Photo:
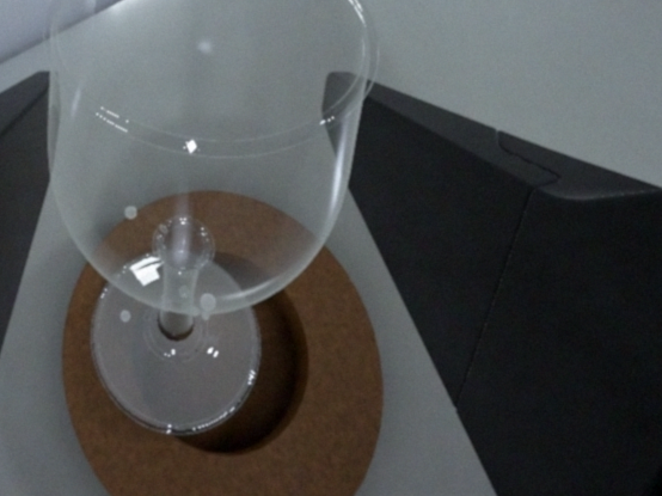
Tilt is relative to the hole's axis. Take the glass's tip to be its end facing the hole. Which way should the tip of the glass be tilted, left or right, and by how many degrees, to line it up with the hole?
Right, 2 degrees
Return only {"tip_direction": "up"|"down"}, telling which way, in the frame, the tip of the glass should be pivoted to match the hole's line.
{"tip_direction": "up"}
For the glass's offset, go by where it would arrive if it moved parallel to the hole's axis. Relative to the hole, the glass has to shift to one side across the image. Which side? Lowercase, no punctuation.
right
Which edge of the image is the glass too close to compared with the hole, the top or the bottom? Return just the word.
top
